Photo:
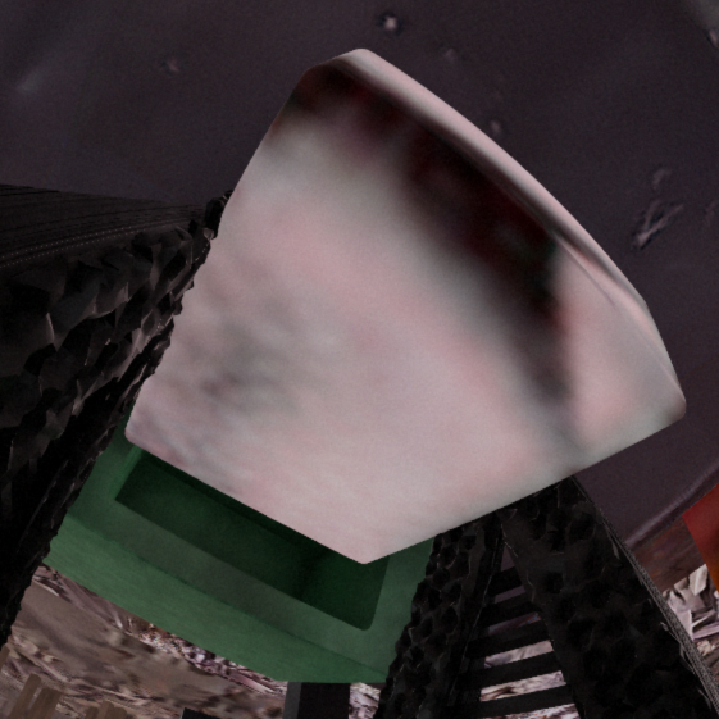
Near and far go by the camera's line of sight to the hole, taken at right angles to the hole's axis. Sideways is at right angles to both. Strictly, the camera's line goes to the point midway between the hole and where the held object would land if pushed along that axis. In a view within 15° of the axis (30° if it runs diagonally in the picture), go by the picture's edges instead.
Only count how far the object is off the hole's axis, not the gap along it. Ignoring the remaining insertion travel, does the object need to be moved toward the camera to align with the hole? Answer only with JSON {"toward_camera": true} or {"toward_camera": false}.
{"toward_camera": true}
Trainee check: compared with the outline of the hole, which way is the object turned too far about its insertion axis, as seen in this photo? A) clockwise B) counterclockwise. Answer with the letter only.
B
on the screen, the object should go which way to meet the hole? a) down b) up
a
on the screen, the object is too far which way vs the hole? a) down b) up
b
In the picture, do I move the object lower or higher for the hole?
Move it lower in the picture.
